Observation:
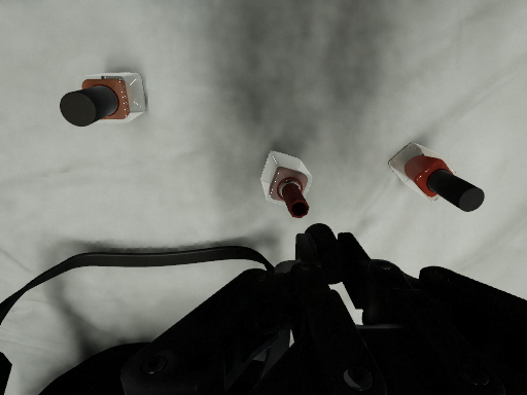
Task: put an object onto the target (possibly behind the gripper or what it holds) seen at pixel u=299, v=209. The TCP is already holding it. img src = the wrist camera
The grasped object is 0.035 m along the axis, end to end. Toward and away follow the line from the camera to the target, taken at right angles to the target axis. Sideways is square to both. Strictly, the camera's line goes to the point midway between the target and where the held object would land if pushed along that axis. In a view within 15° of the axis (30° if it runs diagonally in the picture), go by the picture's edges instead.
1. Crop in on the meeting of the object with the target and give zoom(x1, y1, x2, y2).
zoom(260, 170, 380, 290)
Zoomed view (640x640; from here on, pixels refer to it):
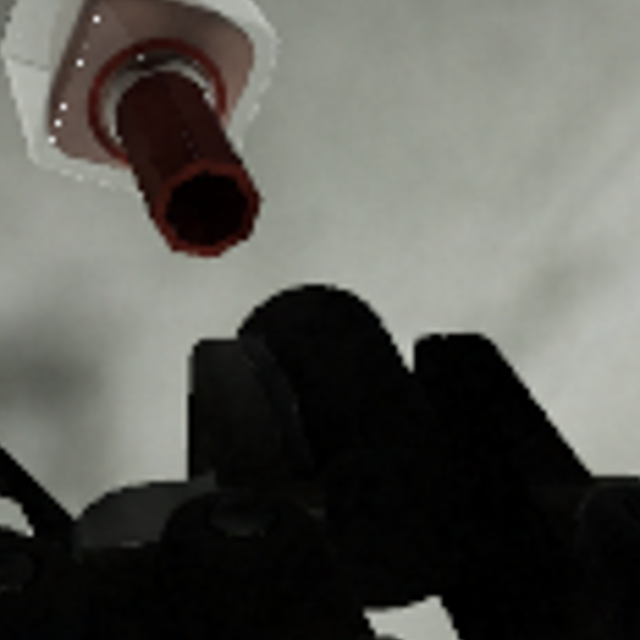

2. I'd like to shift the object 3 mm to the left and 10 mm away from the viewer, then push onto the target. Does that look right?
No. That move goes the wrong way. Swing the object's tail end 7 deg away from the viewer, pivoting on its leading end. Move the object 3 mm to the left and 10 mm toward the viewer. Then slide it straight on.
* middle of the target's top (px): (207,209)
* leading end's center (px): (309,357)
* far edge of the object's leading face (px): (340,421)
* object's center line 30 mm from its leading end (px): (374,502)
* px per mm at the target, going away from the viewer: 7.8
